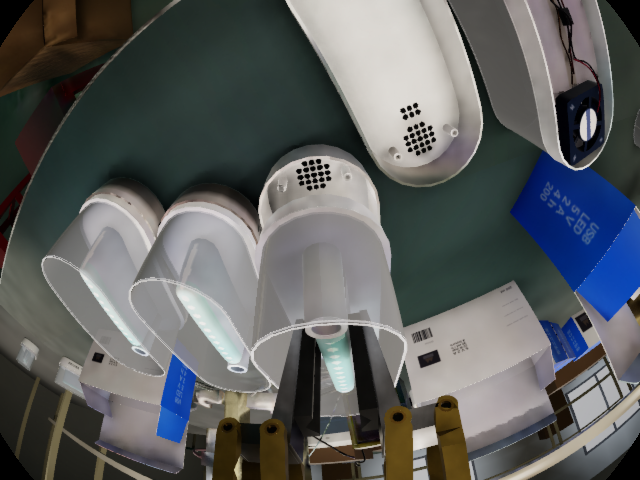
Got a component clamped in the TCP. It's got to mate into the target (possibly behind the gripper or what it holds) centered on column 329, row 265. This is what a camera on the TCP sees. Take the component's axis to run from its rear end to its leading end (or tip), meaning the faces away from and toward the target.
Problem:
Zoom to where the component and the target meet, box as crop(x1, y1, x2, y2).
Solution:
crop(110, 70, 490, 450)
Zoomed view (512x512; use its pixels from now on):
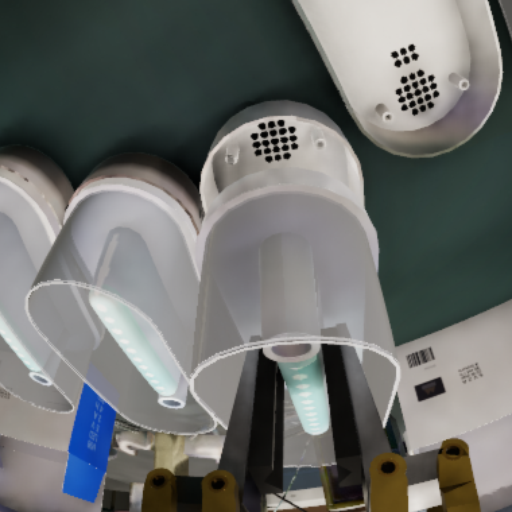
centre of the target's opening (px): [296, 263]
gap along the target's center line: 23.6 mm
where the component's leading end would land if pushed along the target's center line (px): [296, 274]
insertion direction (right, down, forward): [-0.05, -0.63, 0.78]

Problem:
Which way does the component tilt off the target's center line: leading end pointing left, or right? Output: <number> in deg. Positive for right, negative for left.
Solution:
1
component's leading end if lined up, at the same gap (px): [299, 293]

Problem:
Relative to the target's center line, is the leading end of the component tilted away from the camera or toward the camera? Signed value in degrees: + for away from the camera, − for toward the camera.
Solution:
-1

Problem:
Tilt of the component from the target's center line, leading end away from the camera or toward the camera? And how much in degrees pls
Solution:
1° toward

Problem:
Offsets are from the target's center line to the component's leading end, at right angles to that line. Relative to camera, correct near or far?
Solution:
Near
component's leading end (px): [299, 304]
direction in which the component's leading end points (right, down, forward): [-0.04, -0.65, 0.76]
